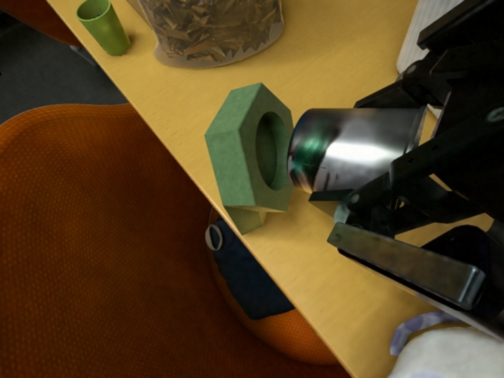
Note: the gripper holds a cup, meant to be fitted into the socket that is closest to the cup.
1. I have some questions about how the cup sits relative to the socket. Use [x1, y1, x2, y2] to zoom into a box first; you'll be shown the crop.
[230, 50, 450, 270]
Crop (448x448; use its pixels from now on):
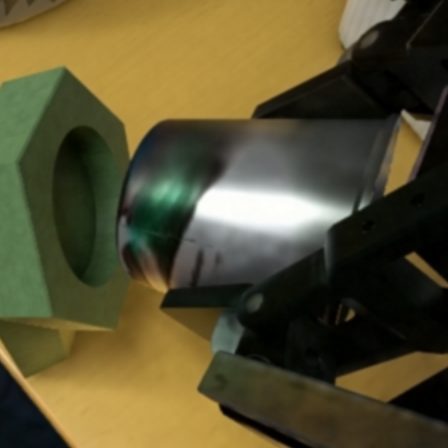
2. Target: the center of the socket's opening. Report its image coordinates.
(93, 207)
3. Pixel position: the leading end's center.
(150, 201)
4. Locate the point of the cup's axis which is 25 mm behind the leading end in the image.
(224, 216)
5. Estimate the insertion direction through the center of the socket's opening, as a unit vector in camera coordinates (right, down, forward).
[-0.85, 0.03, 0.52]
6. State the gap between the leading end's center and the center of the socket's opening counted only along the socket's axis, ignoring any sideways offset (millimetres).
21.3
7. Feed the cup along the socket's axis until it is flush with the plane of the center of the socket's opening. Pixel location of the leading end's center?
(92, 207)
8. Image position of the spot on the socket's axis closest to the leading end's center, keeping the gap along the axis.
(150, 200)
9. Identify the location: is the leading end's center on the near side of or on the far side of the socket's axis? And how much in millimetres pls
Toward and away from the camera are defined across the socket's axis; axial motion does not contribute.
0.2 mm to the near side
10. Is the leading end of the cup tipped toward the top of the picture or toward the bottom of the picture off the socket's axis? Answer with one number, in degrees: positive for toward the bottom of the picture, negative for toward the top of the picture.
-16
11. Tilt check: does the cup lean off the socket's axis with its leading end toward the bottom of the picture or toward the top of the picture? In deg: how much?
16° up
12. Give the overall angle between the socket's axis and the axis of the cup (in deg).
16
